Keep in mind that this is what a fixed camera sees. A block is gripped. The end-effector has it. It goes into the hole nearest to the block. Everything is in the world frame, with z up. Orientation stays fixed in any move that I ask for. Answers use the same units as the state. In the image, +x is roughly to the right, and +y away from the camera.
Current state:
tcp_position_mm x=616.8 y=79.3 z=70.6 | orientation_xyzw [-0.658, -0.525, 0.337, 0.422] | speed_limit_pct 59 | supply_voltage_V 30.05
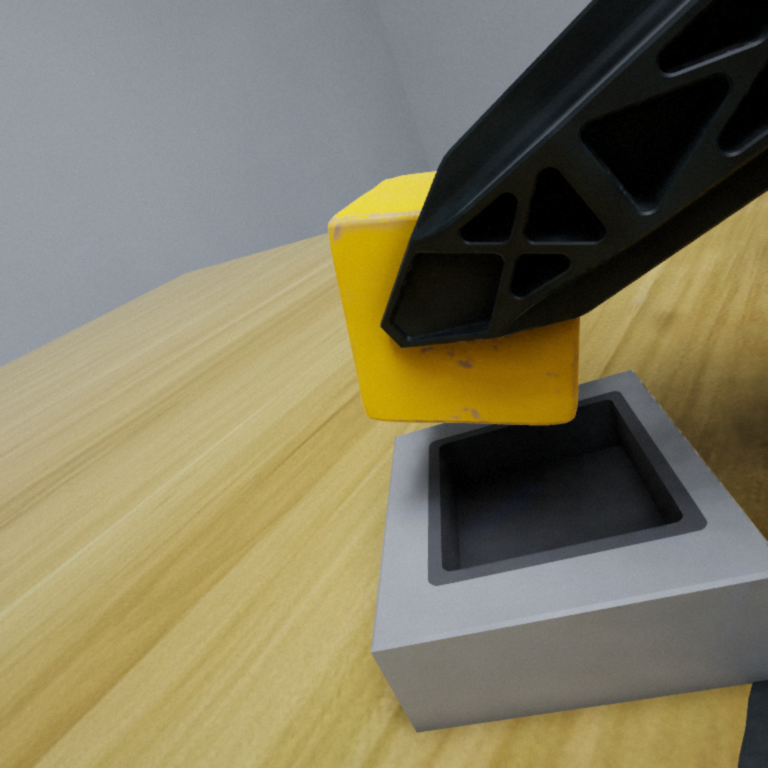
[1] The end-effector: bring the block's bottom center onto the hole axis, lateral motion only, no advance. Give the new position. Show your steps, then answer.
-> Now at x=616.8 y=79.3 z=70.6
Move by x=5.9 y=-7.9 z=0.0
x: 616.8 + 5.9 = 622.7
y: 79.3 - 7.9 = 71.4
z: 70.6 + 0.0 = 70.6
So: x=622.7 y=71.4 z=70.6
